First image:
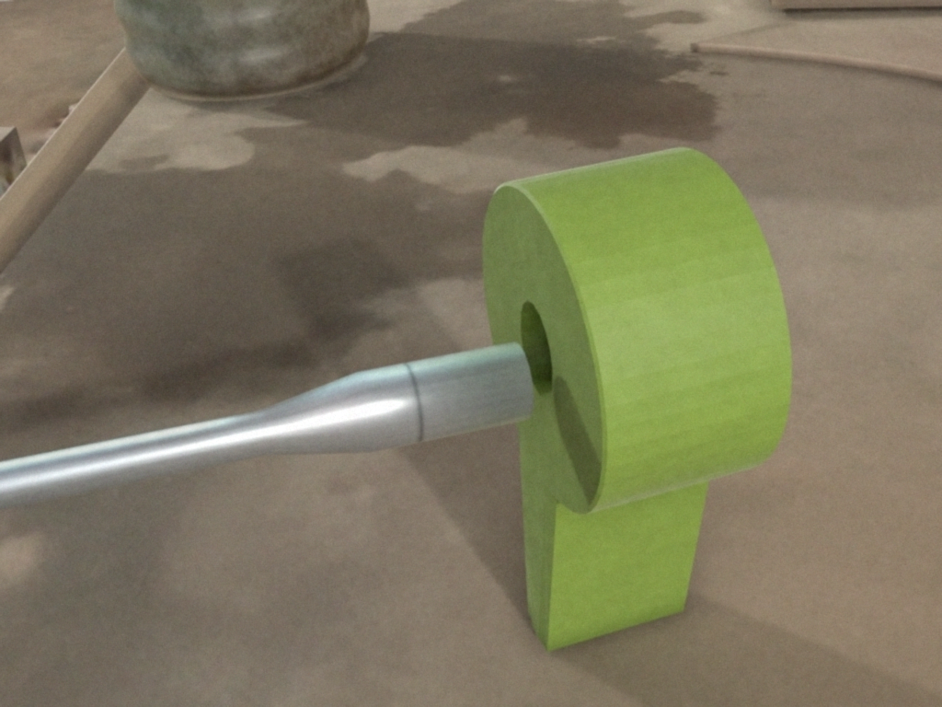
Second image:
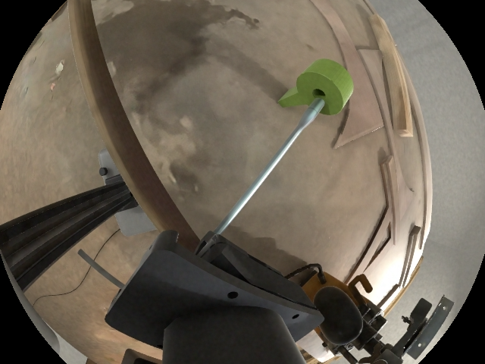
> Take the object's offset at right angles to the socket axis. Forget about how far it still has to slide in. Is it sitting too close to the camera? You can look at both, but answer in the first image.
Yes
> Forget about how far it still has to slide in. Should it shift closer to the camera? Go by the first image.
No
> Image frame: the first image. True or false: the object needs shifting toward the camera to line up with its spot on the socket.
False
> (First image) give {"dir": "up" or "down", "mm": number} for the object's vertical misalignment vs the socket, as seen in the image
{"dir": "down", "mm": 4.9}
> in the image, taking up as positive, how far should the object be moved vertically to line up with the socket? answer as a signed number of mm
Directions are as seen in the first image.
+4.9 mm
